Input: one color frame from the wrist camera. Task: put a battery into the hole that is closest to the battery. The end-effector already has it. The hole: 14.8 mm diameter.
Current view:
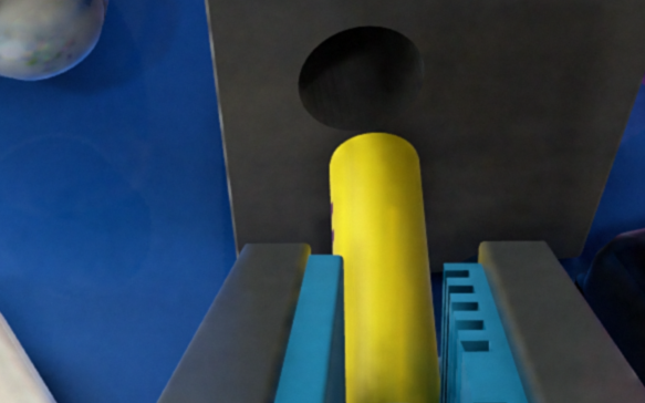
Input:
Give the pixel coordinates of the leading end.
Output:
[374, 161]
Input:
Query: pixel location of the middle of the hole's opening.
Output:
[361, 81]
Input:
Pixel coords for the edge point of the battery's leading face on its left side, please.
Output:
[330, 168]
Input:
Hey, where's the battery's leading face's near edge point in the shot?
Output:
[366, 130]
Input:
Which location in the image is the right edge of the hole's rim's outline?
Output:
[424, 64]
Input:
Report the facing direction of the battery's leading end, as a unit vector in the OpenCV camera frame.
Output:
[-0.03, -0.89, 0.46]
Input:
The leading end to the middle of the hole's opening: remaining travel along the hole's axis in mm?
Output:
8.9 mm
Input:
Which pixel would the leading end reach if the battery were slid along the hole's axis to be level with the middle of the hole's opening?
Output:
[361, 108]
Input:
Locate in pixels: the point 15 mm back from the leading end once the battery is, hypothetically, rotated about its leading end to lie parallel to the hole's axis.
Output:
[397, 261]
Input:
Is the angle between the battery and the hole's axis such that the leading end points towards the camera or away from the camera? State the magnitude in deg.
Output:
3 degrees towards
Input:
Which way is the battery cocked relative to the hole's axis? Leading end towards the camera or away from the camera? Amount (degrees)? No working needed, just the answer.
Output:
3 degrees towards
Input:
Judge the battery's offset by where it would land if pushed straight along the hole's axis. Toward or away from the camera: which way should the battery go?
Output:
Toward the camera
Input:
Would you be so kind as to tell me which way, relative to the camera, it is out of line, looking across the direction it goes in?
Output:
Away from the camera
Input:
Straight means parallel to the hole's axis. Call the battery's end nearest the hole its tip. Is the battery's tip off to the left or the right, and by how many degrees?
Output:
The right, 7°
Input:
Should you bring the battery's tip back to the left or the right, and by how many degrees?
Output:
The left, 7°
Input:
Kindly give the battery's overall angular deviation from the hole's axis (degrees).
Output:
8
